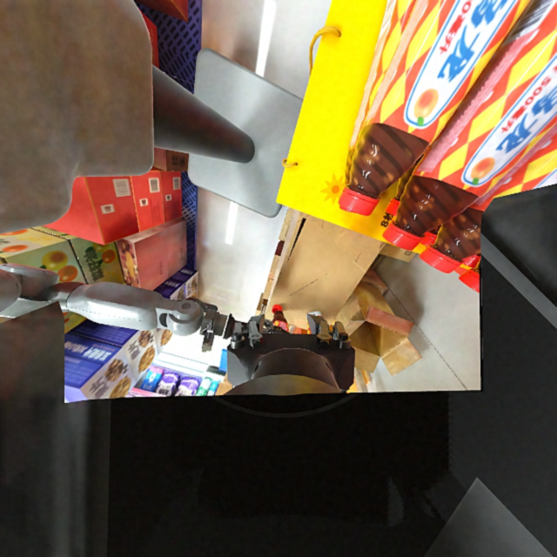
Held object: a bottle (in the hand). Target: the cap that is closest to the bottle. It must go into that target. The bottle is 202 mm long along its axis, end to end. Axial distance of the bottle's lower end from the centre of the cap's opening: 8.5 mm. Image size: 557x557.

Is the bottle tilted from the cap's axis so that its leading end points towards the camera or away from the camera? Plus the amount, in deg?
1° towards
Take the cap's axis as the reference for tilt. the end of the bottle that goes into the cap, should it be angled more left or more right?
right
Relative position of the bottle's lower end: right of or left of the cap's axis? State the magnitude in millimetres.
Hard to tell from this view: probably between 6.0 mm right and 22.0 mm right. A closer look or another angle would help.
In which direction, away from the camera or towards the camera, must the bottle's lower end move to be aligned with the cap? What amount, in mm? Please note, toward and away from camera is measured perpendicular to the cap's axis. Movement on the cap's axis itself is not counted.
Unclear from this view: probably between 9.0 mm towards and 13.0 mm away. I'd look again from closer, or from another side.
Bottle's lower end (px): (278, 313)
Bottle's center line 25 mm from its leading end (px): (278, 318)
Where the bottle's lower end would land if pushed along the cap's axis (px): (278, 311)
